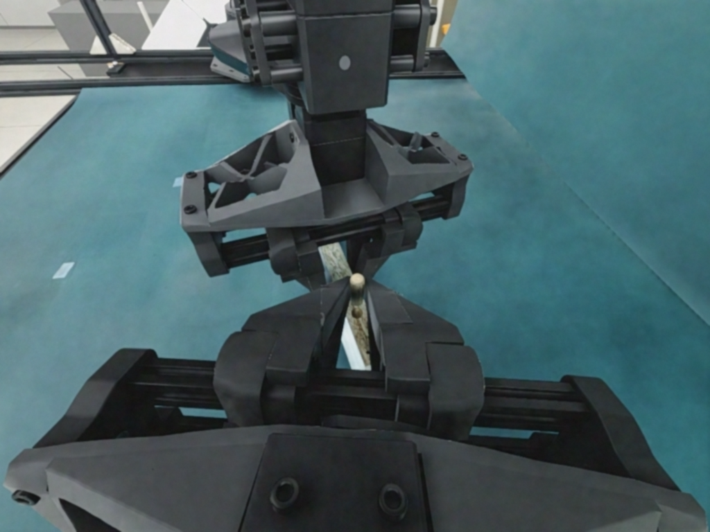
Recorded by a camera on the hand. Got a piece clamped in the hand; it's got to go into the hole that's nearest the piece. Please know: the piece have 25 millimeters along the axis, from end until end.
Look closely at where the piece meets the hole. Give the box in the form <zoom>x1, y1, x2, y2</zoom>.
<zoom>310, 240, 410, 340</zoom>
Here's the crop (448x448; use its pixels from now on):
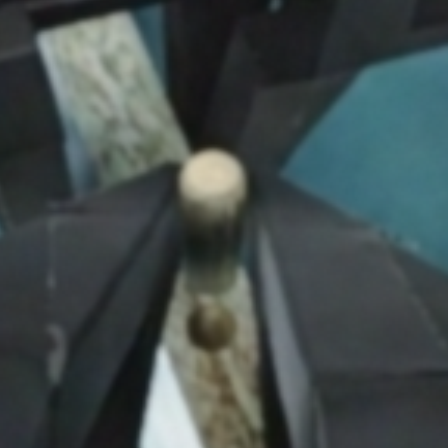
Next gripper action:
Move the piece 0.7 mm right and 2.3 mm away from the camera. Then push it straight in.
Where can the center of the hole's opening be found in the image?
[211, 326]
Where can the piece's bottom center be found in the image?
[210, 279]
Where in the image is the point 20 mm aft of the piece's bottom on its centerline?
[212, 193]
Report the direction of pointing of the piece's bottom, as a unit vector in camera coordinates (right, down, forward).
[-0.01, 0.63, 0.78]
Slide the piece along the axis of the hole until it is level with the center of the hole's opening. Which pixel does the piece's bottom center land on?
[206, 340]
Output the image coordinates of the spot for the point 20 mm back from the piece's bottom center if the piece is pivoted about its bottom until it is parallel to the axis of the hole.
[216, 193]
